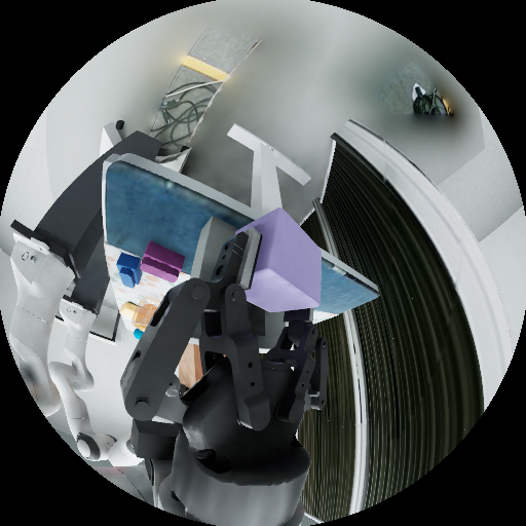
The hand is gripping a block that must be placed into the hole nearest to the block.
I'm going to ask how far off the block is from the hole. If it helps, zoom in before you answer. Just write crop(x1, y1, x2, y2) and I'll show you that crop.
crop(130, 180, 330, 380)
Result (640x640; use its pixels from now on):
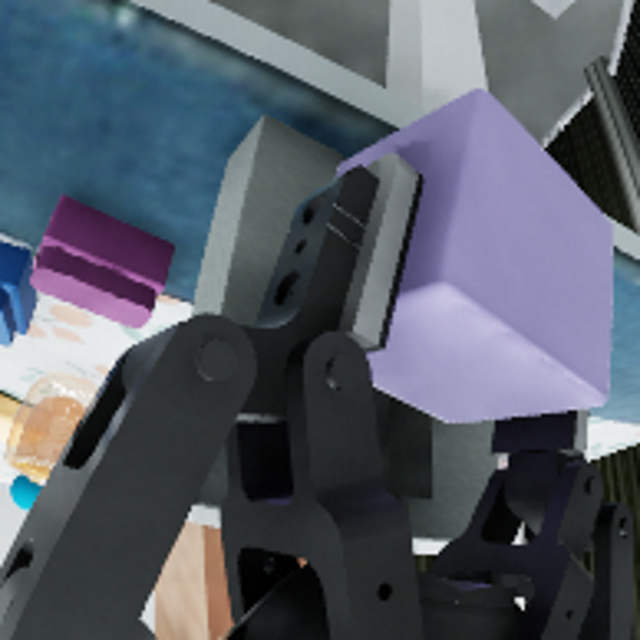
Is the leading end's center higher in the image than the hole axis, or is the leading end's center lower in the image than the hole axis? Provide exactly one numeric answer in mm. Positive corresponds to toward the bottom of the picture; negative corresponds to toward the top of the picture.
-20.4
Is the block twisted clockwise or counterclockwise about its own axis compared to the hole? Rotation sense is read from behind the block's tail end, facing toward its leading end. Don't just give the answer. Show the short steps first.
Across its leading end, its midline runs from (372, 387) to (411, 224)
Matched to the hole, that would run from (380, 390) to (404, 220)
So it's rolled about 6° clockwise
Answer: clockwise
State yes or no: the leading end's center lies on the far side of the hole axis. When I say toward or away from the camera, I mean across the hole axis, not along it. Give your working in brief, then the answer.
Leading end at (393, 300), hole at (358, 406)
Gap along the axis ≈ 37.6 mm
Pushed straight in, it lands at (312, 351)
Its miss has a component of 13.3 px to the near side
Scale that way ≈ 2.68 px/mm
Offset = 13.3 / 2.68 = 5.0 mm
Answer: no
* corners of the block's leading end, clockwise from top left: (335, 167), (474, 273), (448, 425), (277, 337)
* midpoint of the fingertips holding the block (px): (472, 266)
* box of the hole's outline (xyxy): [263, 303, 433, 500]
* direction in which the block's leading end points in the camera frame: [-0.72, 0.25, 0.65]
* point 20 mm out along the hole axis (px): (401, 387)
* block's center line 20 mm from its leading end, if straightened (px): (448, 264)
